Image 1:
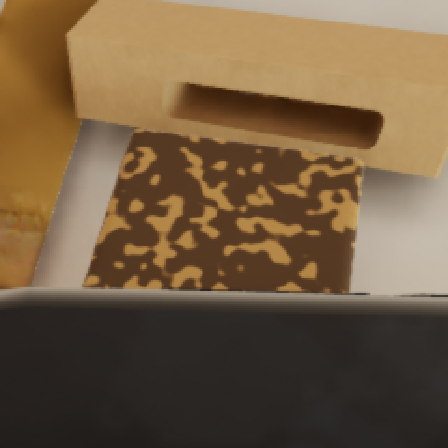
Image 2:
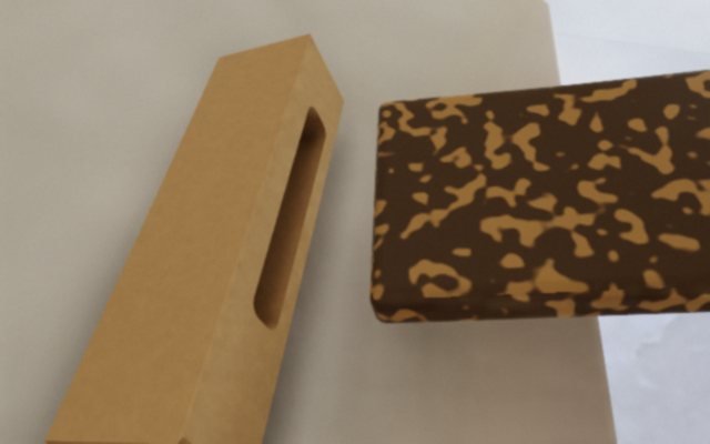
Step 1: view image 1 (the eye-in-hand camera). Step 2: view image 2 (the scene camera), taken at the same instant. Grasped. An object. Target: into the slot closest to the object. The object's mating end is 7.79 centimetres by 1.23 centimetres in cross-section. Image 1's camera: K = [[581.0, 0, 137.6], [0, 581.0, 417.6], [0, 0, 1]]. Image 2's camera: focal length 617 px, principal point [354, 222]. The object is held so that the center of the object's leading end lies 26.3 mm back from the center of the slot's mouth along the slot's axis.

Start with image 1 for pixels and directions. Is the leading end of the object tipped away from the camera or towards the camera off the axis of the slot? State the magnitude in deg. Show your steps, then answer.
Leading end at [244, 152]
50 mm back along its center line: [217, 273]
If it were straight, that would be at [202, 244]
The difference has a component of 23.5 px away from the camera
At about 2.62 px/mm, that's 23.5 / 2.62 = 9.0 mm
Its tail end leans asin(9.0 / 50) = 10° that way, so its leading end points towards the camera
Answer: 10 degrees towards

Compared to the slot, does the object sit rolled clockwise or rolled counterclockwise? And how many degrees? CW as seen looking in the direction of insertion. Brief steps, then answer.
Across its leading end, its midline runs from [134, 137] to [360, 168]
Matched to the slot, that would run from [135, 141] to [361, 164]
So it's rolled about 3° clockwise
Answer: 3 degrees clockwise

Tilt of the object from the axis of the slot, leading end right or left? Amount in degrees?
9 degrees left

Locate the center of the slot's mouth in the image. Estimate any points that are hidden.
[267, 114]

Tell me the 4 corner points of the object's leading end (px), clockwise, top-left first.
[134, 124], [365, 155], [355, 180], [135, 149]

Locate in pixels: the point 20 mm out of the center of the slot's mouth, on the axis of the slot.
[254, 144]

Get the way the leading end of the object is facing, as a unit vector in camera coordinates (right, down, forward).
[0.23, -0.91, 0.36]

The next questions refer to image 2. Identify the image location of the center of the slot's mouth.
[294, 206]

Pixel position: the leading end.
[375, 198]

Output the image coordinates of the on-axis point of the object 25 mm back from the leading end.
[465, 192]

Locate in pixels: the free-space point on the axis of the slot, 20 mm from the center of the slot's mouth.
[356, 197]

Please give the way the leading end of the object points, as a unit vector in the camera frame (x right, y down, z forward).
[-0.99, 0.06, 0.15]

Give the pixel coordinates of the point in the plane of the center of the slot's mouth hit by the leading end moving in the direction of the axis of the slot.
[293, 210]

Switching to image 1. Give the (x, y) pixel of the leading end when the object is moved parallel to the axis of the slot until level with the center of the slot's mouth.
[262, 113]
